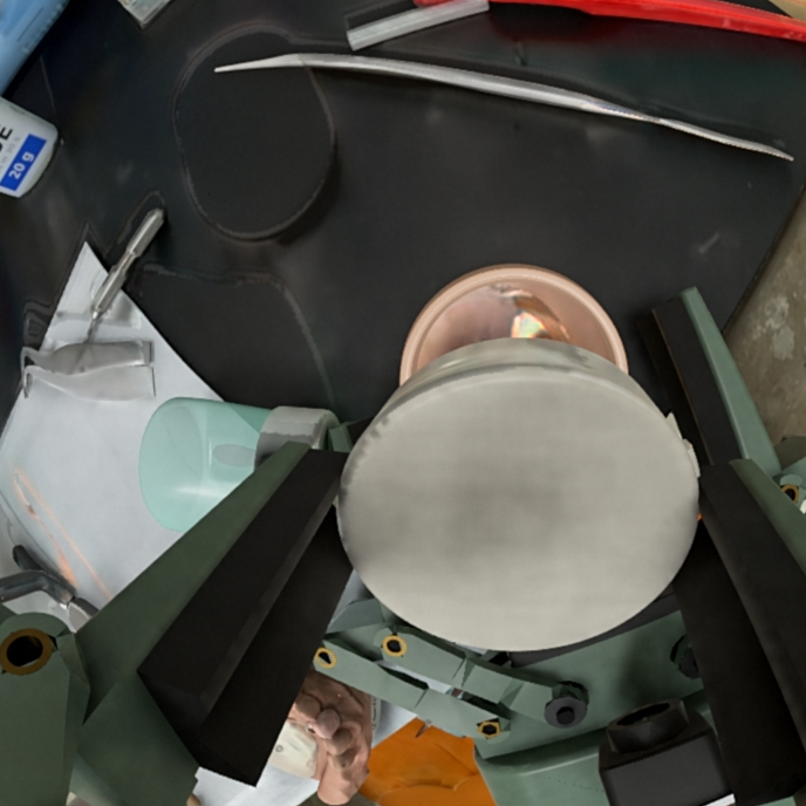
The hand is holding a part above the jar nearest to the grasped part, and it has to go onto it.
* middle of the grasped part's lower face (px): (518, 481)
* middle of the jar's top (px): (514, 383)
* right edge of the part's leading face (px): (666, 477)
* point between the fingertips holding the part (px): (518, 503)
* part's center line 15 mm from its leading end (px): (518, 532)
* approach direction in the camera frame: [0.10, 0.10, 0.99]
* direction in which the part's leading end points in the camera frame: [0.11, -0.22, 0.97]
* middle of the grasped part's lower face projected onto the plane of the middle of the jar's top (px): (516, 463)
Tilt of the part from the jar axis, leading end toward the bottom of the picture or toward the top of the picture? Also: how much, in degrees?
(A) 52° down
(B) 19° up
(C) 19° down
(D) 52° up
B
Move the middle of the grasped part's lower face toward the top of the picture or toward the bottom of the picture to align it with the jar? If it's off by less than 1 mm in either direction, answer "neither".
up
